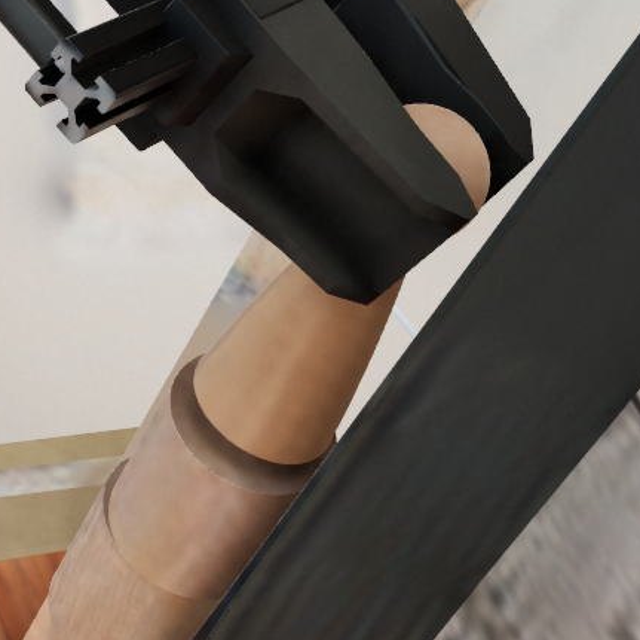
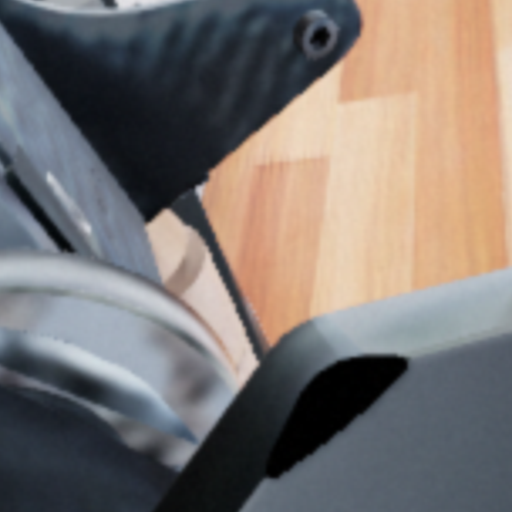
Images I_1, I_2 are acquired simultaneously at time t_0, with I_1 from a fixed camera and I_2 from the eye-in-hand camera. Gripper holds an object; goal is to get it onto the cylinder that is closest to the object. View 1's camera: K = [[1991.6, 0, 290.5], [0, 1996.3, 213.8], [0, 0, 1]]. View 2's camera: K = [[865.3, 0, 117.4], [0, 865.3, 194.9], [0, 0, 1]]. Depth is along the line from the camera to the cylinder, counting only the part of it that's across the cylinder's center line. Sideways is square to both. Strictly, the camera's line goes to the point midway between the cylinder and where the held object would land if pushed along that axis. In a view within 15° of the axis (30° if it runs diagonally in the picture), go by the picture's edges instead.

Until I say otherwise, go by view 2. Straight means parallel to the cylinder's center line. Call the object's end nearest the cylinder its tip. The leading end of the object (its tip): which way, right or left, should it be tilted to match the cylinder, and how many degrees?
Left, 7°
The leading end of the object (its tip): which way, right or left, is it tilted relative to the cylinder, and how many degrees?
Right, 7°
